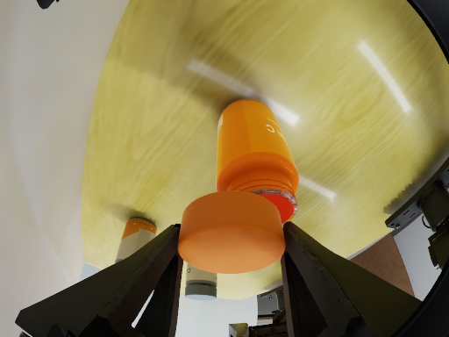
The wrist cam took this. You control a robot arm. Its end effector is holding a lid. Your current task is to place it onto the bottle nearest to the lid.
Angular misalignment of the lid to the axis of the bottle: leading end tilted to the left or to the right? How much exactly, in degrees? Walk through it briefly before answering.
Leading end at [231, 223]
10 mm back along its center line: [231, 240]
If it were straight, that would be at [231, 241]
The difference has a component of 0.2 px to the left
At about 2.07 px/mm, that's 0.2 / 2.07 = 0.1 mm
Its back end leans asin(0.1 / 10) = 1° that way, so its leading end points to the right
So: Right, 1°
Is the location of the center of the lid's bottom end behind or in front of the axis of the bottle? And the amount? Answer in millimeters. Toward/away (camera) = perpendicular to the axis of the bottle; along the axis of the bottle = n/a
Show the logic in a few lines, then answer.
Leading end at [231, 223], bottle at [262, 214]
Gap along the axis ≈ 7.3 mm
Pushed straight on, it lands at [230, 212]
Its miss has a component of 4.9 px toward the viewer
Scale that way ≈ 1.04 px/mm
Offset = 4.9 / 1.04 = 4.7 mm
So: In front, 4.7 mm
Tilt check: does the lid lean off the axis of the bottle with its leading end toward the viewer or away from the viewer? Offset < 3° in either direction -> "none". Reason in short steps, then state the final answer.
Leading end at [231, 223]
10 mm back along its center line: [231, 240]
If it were straight, that would be at [231, 241]
The difference has a component of 0.4 px toward the viewer
At about 0.94 px/mm, that's 0.4 / 0.94 = 0.4 mm
Its back end leans asin(0.4 / 10) = 2° that way, so its leading end points away from the viewer
So: none
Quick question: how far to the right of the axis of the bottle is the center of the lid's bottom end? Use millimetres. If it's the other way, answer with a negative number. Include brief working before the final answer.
Leading end at [231, 223], bottle at [262, 214]
Gap along the axis ≈ 7.3 mm
Pushed straight on, it lands at [230, 212]
Its miss has a component of 31.5 px to the left
Scale that way ≈ 1.85 px/mm
Offset = 31.5 / 1.85 = 17.0 mm
So: -17.0
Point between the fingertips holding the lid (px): [231, 234]
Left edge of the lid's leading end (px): [184, 226]
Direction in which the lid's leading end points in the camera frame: [0.01, -0.64, 0.77]
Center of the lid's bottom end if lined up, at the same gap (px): [264, 225]
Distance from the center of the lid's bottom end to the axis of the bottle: 17.7 mm
